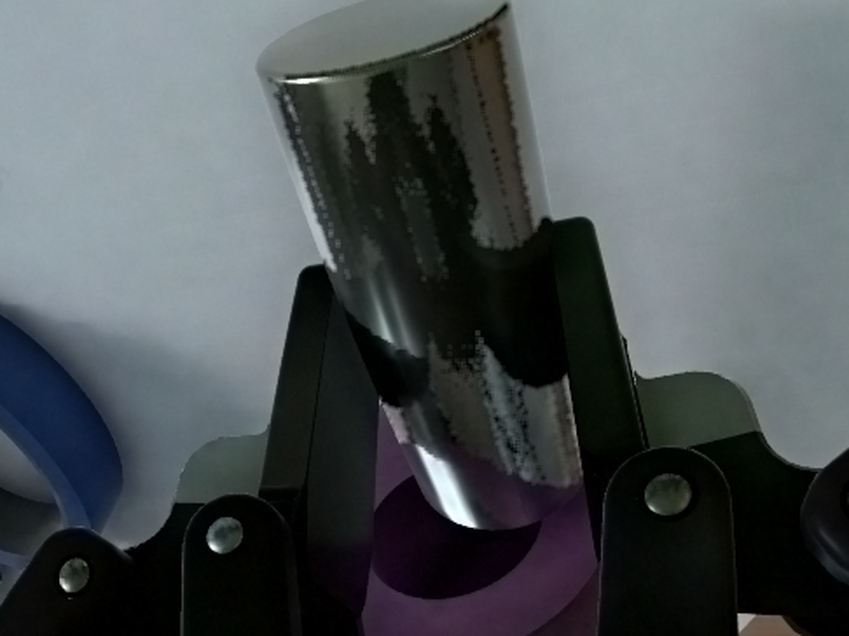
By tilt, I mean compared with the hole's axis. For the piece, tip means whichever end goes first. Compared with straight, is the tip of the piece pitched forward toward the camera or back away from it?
The tip is pitched back away from the camera.

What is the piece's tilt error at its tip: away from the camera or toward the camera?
The tip is off by 7.3° away from the camera.

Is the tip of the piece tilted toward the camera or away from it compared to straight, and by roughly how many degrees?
Away from the camera, 7.3°

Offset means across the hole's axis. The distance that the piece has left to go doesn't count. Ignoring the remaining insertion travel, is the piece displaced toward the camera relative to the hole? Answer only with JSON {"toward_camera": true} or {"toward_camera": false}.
{"toward_camera": false}

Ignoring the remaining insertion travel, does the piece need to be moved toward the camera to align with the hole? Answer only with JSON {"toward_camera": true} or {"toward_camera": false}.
{"toward_camera": true}

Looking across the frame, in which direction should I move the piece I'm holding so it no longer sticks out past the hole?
To the left.

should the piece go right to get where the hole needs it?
no

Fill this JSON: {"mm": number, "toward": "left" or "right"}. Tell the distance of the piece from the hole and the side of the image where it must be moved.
{"mm": 13.8, "toward": "left"}

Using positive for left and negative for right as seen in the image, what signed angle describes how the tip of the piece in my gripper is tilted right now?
3.0°

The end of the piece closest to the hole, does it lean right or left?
It leans left.
